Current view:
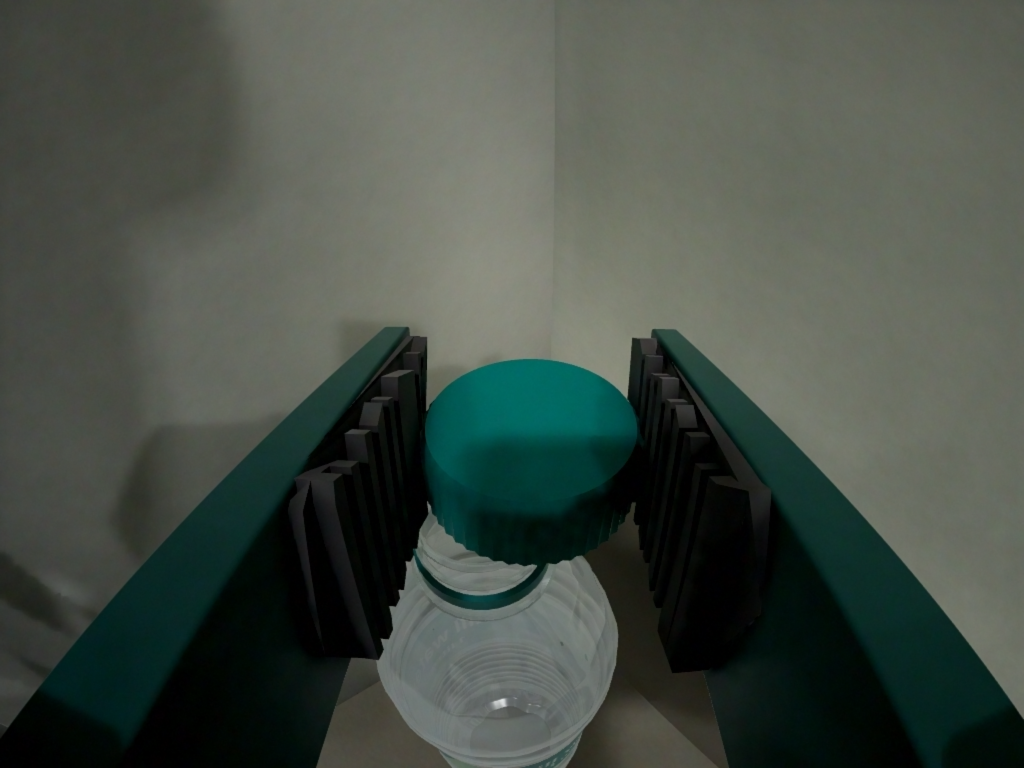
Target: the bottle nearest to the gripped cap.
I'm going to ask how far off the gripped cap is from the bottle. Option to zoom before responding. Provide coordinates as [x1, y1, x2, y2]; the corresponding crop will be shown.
[370, 278, 860, 768]
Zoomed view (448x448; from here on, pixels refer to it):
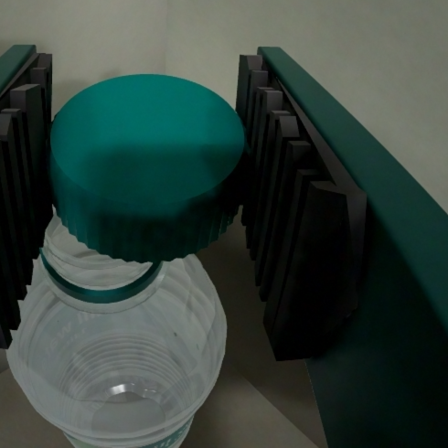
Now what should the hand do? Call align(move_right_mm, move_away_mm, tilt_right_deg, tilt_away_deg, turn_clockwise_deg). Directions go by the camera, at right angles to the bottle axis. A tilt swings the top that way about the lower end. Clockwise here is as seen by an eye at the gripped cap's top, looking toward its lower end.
align(-9.5, 10.7, -1, -3, 0)
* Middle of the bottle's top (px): (98, 211)
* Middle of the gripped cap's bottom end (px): (146, 183)
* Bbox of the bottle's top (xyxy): [35, 164, 162, 267]
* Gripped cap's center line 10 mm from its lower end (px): (147, 139)
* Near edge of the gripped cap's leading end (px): (156, 263)
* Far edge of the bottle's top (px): (97, 163)
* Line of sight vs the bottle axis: 36.0 degrees
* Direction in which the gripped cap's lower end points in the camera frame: [0.02, 0.79, 0.61]
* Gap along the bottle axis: 21.9 mm
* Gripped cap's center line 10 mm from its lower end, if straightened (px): (146, 141)
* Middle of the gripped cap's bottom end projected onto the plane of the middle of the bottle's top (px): (146, 250)
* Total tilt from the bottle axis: 2.9 degrees
